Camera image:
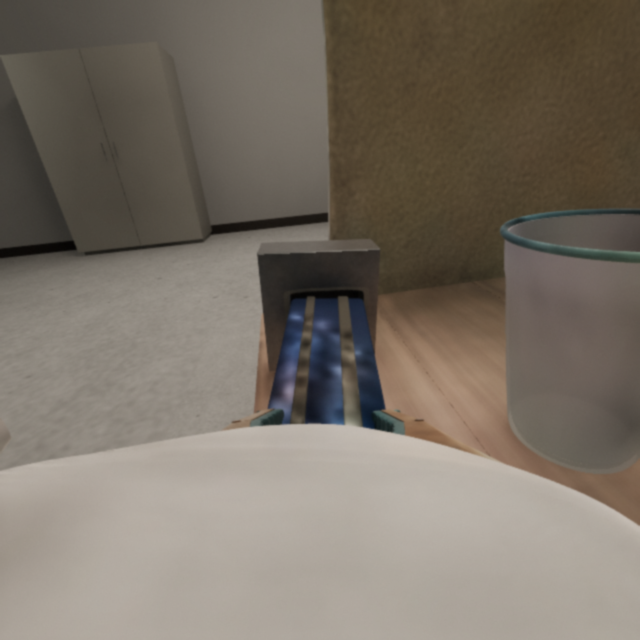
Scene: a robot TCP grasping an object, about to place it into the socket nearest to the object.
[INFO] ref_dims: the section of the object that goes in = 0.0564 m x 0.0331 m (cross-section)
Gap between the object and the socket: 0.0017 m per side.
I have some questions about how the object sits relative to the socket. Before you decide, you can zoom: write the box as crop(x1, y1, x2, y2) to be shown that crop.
crop(210, 280, 400, 470)
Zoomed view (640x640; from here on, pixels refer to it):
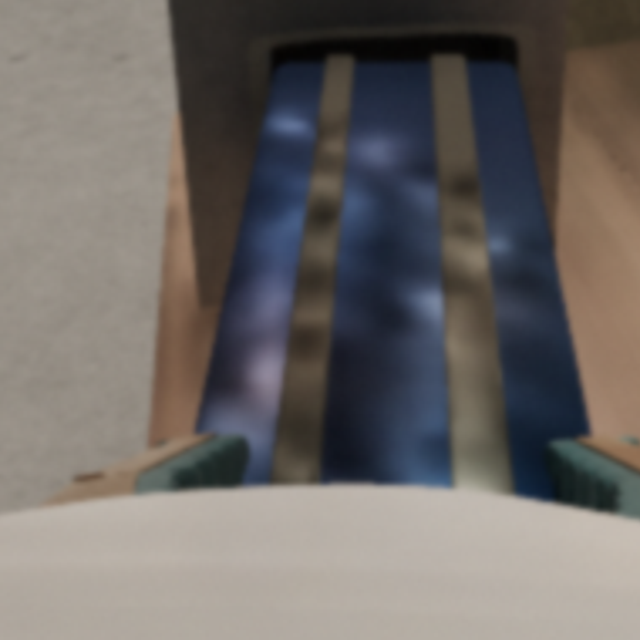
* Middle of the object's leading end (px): (395, 115)
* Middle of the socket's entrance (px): (394, 107)
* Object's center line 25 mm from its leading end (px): (395, 169)
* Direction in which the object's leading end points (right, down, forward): [0.02, -0.48, 0.88]
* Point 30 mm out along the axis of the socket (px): (406, 161)
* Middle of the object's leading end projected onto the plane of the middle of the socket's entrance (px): (393, 107)

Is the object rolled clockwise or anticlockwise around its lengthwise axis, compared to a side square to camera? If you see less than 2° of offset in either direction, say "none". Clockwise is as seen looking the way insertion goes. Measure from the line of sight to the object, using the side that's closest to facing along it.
none

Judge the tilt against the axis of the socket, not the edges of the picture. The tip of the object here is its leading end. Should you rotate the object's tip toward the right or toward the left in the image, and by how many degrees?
Toward the left, 6°

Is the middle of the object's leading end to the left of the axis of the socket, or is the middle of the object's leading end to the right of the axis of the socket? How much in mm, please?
0.1 mm left

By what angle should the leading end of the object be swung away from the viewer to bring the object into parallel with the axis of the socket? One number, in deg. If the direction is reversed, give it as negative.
3
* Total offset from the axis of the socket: 0.2 mm
